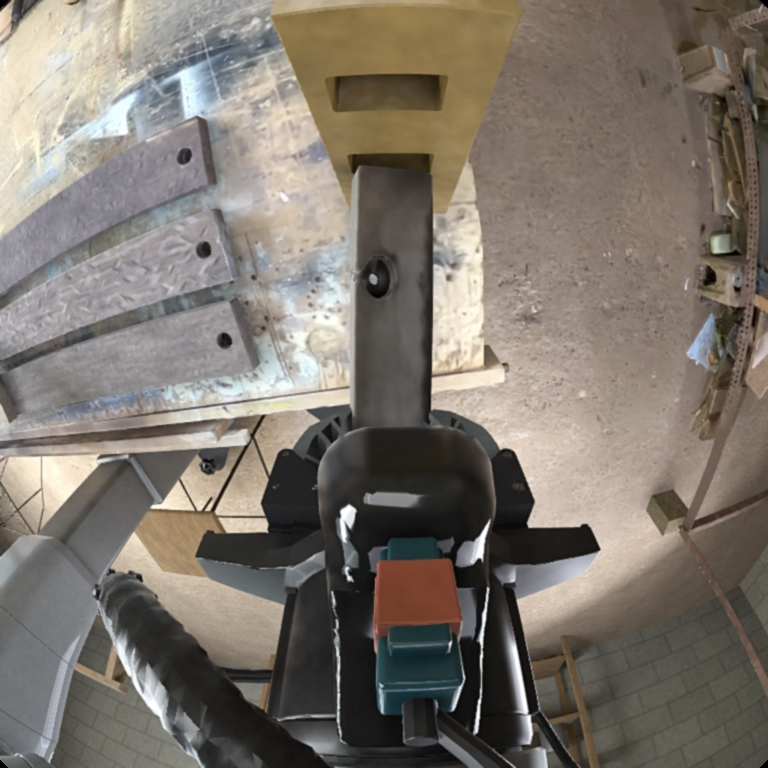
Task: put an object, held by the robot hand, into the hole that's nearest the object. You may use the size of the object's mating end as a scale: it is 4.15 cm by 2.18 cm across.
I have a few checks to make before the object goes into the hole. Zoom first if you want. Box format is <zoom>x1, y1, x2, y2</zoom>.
<zoom>160, 70, 560, 470</zoom>
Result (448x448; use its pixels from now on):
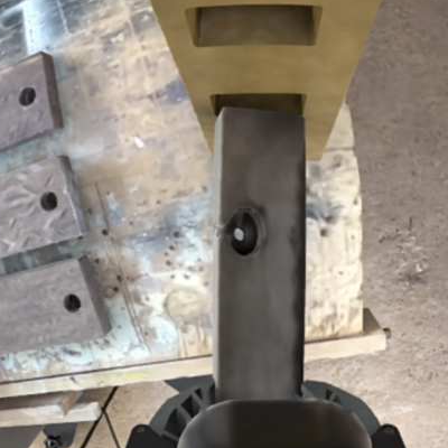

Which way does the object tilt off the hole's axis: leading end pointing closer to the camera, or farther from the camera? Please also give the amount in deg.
4° closer

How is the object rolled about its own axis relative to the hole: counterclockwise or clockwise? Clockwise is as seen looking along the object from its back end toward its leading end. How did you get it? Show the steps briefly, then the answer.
Across its leading end, its midline runs from (218, 112) to (296, 119)
Matched to the hole, that would run from (218, 116) to (298, 116)
So it's rolled about 15° clockwise
Final answer: clockwise

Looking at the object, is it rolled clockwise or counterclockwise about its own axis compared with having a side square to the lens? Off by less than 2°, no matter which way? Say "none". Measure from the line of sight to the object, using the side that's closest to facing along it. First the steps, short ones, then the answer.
Across its leading end, its midline runs from (218, 112) to (296, 119)
Square to the camera, that would run from (218, 116) to (298, 116)
So it's rolled about 14° clockwise
Final answer: clockwise

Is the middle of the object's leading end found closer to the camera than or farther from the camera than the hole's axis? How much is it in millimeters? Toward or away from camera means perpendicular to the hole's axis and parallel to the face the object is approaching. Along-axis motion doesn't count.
9.7 mm farther

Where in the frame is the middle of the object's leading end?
(258, 115)

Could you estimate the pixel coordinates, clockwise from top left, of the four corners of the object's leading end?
(222, 104), (303, 112), (289, 126), (215, 120)

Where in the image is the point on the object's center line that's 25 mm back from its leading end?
(258, 162)

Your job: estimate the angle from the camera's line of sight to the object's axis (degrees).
68

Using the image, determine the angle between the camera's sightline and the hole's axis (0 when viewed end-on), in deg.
63

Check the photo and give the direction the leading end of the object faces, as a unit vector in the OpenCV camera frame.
[0.00, -0.98, -0.18]

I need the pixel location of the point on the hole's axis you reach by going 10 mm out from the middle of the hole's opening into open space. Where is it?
(258, 123)

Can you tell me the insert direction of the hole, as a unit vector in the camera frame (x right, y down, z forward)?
[0.00, -0.99, -0.12]

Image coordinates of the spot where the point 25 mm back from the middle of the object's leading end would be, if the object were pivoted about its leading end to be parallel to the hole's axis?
(258, 161)

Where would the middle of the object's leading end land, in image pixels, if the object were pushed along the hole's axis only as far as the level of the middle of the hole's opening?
(258, 113)
